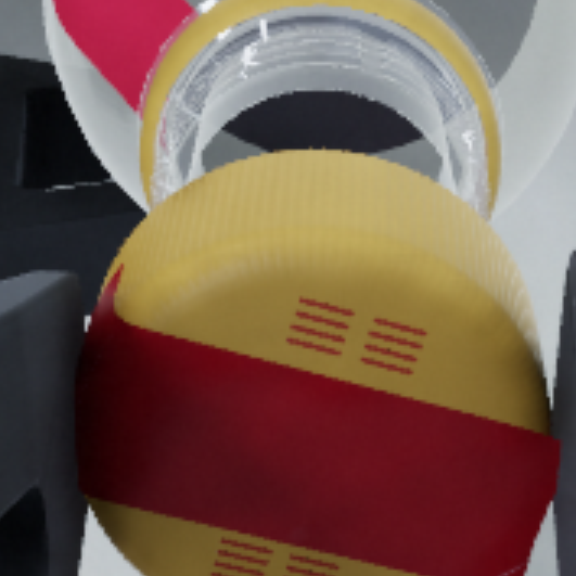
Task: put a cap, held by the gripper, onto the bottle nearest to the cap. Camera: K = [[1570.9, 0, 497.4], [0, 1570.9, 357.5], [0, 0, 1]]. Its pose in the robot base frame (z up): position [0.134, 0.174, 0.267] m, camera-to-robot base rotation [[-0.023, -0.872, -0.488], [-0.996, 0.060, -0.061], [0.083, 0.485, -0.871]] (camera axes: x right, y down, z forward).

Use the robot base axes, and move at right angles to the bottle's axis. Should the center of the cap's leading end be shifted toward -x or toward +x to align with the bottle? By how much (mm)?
0.4 mm +x
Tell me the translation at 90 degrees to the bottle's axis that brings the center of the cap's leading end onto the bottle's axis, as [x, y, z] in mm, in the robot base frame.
[0.4, 0.0, 0.0]
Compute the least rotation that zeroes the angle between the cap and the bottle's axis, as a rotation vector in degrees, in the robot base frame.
[0, 0, 0]
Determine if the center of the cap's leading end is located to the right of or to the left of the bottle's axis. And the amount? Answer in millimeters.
0.1 mm right
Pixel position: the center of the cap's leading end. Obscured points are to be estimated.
(318, 355)
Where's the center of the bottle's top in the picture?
(322, 223)
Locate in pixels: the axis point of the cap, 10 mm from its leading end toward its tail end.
(315, 433)
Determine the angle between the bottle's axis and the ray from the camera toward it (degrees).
24.2
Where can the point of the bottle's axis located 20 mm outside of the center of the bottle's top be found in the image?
(317, 343)
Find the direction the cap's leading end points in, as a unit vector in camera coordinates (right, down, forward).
[-0.08, -0.48, 0.87]
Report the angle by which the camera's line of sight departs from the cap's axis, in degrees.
28.9
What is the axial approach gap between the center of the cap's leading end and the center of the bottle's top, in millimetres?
21.0
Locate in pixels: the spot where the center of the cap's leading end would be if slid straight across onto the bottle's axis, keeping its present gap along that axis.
(317, 350)
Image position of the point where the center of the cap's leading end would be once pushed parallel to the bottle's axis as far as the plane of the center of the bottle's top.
(322, 227)
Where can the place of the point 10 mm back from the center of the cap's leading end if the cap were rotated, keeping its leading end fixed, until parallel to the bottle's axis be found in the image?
(315, 433)
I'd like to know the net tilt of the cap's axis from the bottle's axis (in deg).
0.2
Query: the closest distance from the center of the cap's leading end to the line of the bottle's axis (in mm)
0.4
